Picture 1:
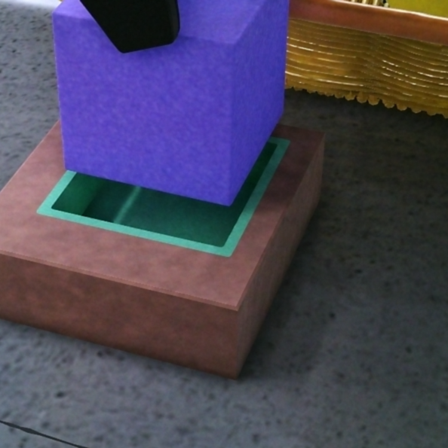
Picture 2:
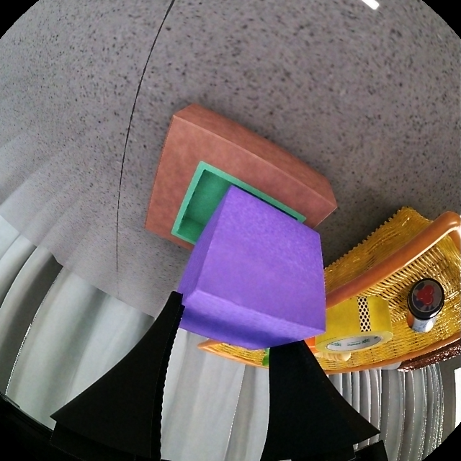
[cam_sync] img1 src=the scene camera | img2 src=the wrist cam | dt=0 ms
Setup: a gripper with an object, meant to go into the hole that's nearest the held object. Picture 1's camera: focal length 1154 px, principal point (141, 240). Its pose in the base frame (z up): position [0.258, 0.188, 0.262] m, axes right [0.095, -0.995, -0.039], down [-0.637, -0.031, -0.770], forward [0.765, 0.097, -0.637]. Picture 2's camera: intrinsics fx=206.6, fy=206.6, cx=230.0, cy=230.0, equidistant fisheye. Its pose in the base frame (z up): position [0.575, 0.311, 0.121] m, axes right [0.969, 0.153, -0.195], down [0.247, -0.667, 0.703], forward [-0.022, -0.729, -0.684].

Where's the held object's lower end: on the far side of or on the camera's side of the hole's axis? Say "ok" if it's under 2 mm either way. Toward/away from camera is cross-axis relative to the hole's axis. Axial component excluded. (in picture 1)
Far side

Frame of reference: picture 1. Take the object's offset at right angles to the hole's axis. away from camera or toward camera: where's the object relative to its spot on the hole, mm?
away from camera, 15.2 mm

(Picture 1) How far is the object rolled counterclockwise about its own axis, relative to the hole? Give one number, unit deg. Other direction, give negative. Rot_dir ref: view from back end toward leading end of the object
0

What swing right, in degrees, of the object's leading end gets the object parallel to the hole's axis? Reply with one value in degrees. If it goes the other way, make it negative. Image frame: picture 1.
1

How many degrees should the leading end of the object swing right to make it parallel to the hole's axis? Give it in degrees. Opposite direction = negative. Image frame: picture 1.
1

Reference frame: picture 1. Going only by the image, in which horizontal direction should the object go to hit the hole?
Leftward

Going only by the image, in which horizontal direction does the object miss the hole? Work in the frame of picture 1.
Rightward

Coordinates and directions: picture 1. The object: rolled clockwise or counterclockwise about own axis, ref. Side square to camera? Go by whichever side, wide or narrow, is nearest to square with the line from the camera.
Clockwise
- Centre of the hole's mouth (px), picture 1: (167, 175)
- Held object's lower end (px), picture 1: (177, 140)
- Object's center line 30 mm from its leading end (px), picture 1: (176, 65)
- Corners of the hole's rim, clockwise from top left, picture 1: (120, 113), (278, 143), (222, 247), (49, 208)
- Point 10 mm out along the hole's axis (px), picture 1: (167, 151)
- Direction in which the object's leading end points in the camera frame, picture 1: [0.03, 0.77, 0.63]
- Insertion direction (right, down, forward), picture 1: [0.04, 0.77, 0.64]
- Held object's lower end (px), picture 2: (252, 239)
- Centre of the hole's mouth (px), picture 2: (230, 226)
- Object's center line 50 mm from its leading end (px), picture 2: (239, 314)
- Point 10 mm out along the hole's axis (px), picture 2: (227, 238)
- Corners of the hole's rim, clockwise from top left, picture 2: (203, 168), (298, 219), (248, 266), (176, 232)
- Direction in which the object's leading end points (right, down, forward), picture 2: [0.19, -0.71, 0.68]
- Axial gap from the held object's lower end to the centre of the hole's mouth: 3.6 mm
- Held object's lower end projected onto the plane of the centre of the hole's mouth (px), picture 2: (253, 235)
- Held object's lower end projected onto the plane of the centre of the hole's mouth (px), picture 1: (177, 149)

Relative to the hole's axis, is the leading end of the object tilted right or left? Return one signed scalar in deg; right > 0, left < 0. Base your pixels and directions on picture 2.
0

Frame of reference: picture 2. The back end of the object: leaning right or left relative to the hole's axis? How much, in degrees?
0°
